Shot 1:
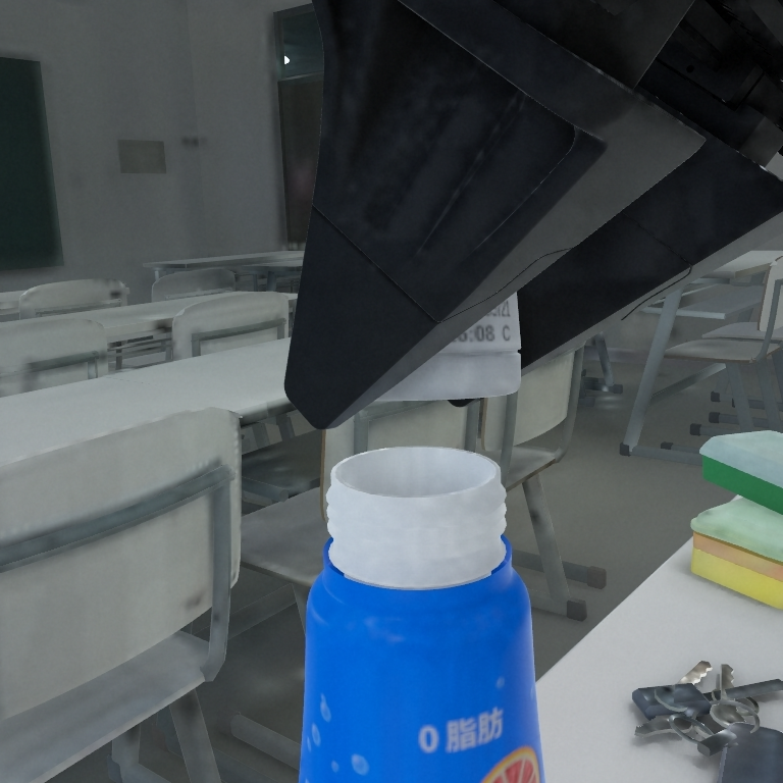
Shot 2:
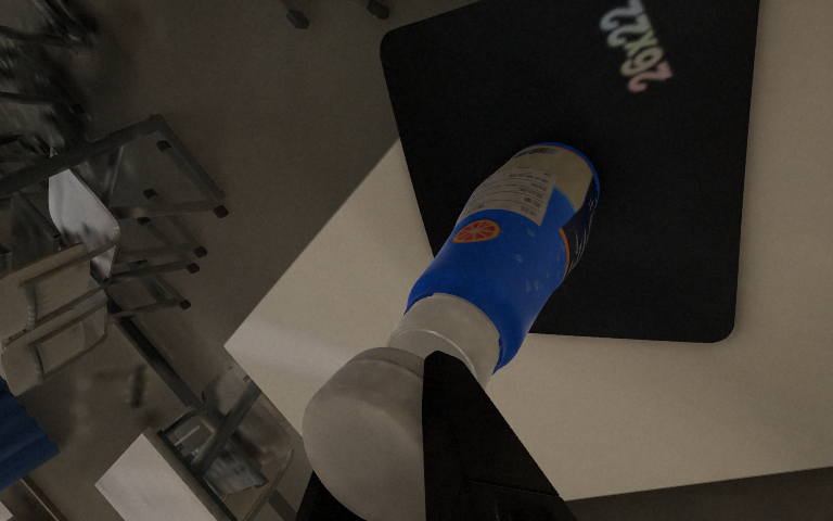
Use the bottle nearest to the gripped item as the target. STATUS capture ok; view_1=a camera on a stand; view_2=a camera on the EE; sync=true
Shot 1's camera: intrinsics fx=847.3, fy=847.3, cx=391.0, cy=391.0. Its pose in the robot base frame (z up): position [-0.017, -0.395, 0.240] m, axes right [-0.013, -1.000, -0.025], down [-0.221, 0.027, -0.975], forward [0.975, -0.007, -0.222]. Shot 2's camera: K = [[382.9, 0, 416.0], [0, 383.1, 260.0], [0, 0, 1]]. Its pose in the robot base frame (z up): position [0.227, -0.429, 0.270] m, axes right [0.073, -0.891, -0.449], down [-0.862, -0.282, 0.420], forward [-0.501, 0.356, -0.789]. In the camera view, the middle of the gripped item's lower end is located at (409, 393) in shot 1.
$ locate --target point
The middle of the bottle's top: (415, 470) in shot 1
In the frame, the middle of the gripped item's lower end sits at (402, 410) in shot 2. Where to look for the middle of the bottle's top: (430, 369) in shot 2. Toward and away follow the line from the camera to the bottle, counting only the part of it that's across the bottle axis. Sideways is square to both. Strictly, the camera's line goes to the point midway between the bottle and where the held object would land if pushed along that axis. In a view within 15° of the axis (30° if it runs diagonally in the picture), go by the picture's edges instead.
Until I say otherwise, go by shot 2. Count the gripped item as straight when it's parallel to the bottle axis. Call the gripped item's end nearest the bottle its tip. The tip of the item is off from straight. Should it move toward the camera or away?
toward

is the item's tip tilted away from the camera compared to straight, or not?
yes

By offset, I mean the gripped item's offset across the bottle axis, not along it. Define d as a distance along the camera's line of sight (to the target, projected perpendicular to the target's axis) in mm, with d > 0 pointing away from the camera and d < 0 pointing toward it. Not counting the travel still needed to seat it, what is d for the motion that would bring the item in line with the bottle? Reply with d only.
-2.6

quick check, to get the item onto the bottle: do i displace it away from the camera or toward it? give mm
toward the camera, 2.6 mm
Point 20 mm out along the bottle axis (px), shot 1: (413, 368)
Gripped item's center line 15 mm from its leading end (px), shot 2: (375, 447)
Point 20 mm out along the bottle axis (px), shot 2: (398, 417)
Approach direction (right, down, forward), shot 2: [0.45, -0.42, 0.79]
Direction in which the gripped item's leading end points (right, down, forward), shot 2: [0.42, -0.28, 0.86]
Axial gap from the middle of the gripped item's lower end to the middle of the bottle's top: 15.7 mm
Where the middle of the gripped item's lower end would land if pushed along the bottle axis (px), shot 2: (426, 374)
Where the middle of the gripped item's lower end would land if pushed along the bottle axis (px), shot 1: (410, 474)

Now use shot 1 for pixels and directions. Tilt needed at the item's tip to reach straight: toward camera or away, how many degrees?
Away, 9°

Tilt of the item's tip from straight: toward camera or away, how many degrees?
Toward, 9°
